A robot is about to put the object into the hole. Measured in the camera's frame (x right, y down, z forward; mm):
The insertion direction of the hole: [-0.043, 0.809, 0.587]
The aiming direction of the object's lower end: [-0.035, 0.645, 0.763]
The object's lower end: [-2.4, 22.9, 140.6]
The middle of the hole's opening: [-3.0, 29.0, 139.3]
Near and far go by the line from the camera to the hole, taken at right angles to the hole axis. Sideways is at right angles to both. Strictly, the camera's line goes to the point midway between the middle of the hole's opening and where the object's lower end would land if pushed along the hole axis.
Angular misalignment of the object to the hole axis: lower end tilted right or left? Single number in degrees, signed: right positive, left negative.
0.1

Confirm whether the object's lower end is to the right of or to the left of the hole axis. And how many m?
0.000 m

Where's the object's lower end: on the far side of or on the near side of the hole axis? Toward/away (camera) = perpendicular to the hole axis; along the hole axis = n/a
far side

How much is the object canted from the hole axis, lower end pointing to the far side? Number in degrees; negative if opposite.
13.8
